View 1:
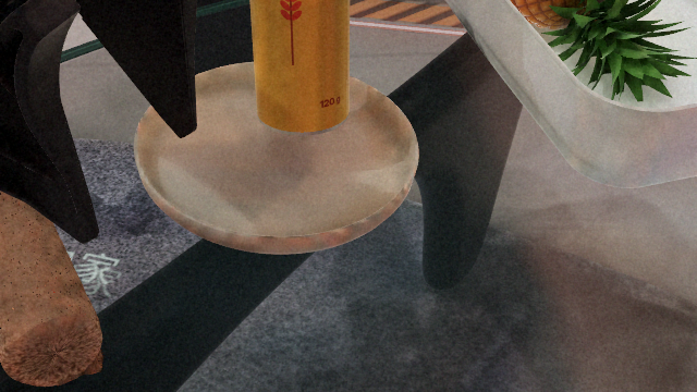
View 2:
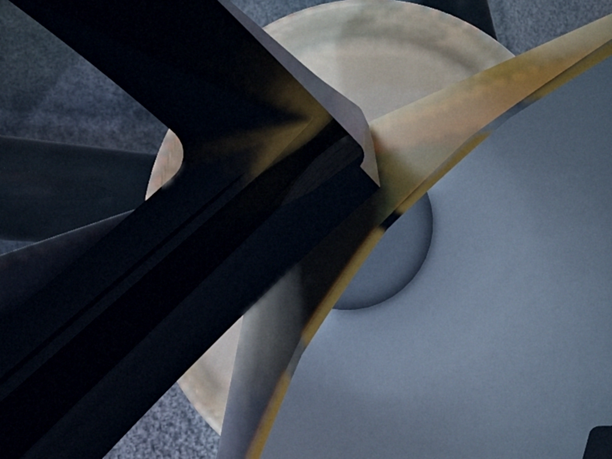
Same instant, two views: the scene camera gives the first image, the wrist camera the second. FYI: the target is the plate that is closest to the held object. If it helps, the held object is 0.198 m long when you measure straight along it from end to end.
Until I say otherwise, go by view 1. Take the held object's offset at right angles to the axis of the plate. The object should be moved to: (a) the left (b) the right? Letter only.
a
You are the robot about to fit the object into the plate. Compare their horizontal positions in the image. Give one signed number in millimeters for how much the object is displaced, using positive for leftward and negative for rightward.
-18.5 mm
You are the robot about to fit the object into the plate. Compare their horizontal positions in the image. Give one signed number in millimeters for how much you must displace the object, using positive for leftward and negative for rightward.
+18.5 mm
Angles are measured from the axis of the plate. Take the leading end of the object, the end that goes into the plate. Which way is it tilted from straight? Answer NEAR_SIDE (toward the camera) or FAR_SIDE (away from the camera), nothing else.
NEAR_SIDE
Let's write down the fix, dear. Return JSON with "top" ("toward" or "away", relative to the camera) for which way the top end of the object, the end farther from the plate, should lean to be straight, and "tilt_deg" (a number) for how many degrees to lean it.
{"top": "toward", "tilt_deg": 10}
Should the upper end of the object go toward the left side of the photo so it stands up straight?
No
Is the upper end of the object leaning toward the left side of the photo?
Yes
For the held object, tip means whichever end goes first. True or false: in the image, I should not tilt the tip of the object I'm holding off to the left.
False
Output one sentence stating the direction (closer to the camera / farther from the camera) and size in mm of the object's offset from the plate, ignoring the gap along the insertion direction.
The object is 11.7 mm farther from the camera.
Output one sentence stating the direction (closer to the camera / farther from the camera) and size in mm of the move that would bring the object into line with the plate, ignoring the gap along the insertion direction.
Move it 11.7 mm closer to the camera.
